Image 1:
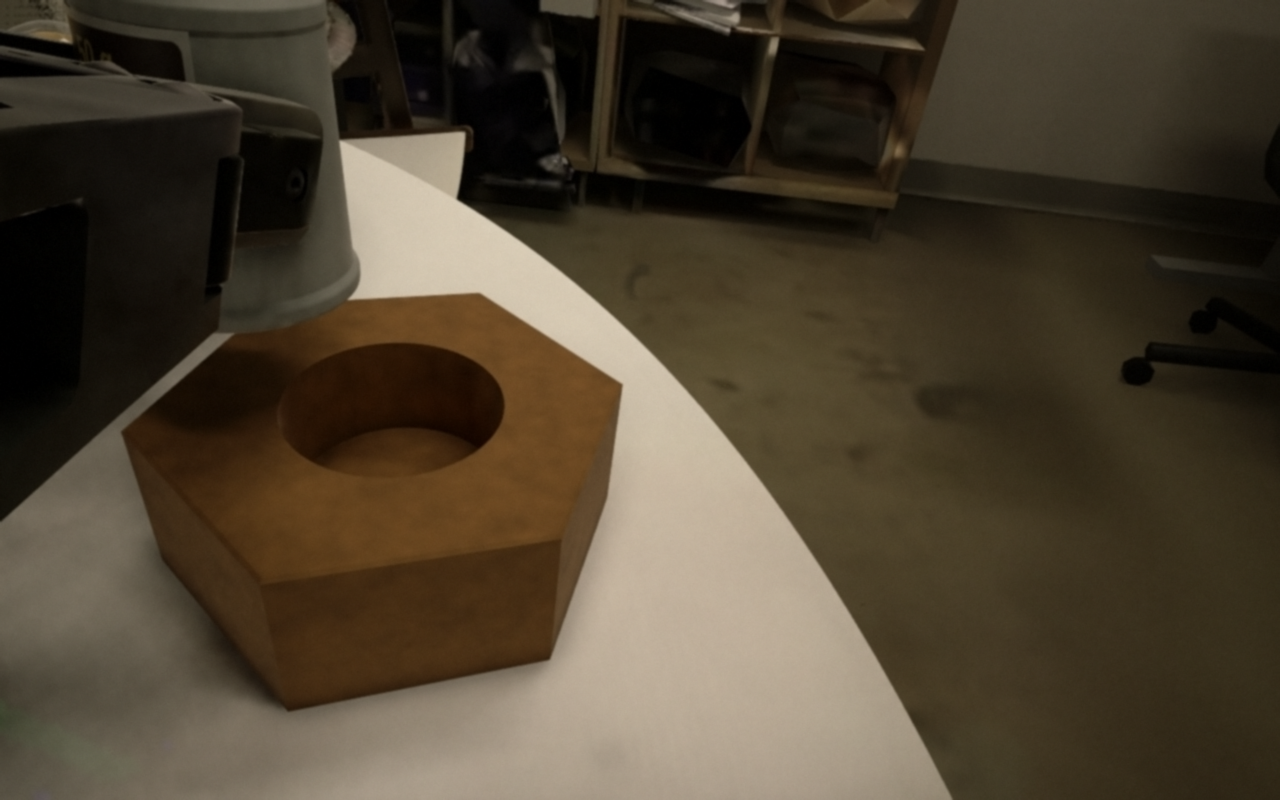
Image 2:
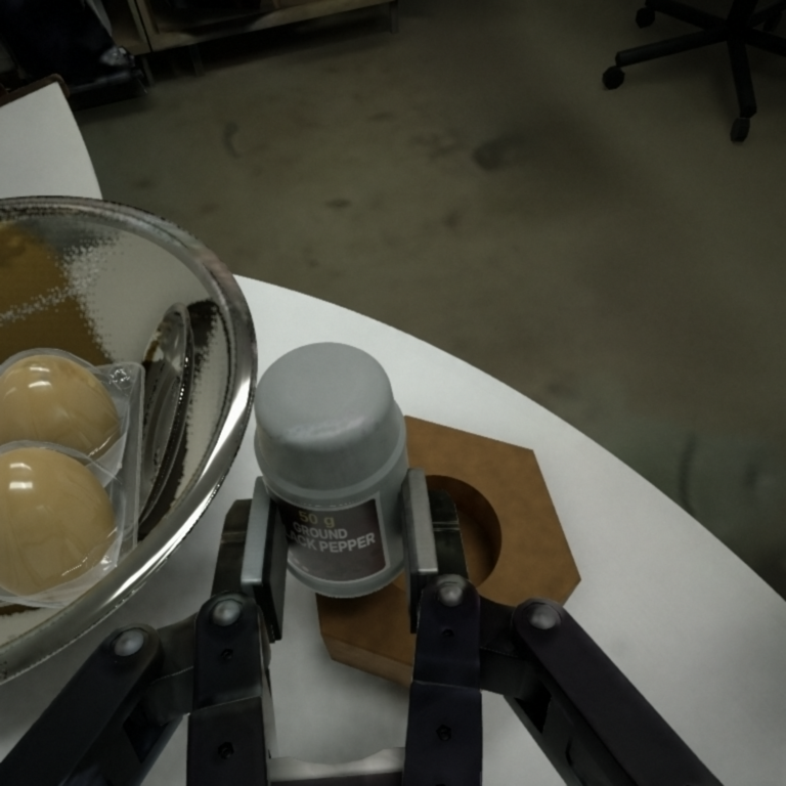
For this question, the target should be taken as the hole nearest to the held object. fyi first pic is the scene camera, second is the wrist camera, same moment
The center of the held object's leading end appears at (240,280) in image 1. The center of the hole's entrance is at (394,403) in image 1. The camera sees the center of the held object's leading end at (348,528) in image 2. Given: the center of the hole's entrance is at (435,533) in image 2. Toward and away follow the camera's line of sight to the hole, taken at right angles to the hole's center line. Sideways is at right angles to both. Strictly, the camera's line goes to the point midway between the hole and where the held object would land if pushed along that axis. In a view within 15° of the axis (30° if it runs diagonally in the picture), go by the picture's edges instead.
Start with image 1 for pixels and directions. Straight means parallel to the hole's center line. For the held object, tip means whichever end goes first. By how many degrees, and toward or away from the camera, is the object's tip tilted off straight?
4 degrees, toward the camera.
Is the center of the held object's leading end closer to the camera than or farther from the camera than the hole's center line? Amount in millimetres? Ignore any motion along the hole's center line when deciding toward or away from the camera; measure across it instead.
farther, 13.7 mm
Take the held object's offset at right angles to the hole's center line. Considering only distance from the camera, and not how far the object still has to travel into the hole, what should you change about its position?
Move it closer to the camera
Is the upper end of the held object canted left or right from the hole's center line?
right
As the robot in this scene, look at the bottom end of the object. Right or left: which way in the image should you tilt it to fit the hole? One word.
right
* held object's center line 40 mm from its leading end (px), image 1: (213,63)
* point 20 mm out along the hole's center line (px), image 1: (389,322)
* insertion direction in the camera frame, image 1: [-0.12, 0.79, 0.60]
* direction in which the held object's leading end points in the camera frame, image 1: [-0.14, 0.83, 0.54]
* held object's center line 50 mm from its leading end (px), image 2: (331,435)
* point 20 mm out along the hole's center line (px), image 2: (438,509)
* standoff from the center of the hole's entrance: 23.6 mm
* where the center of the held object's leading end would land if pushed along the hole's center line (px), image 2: (353,556)
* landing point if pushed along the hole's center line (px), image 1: (258,378)
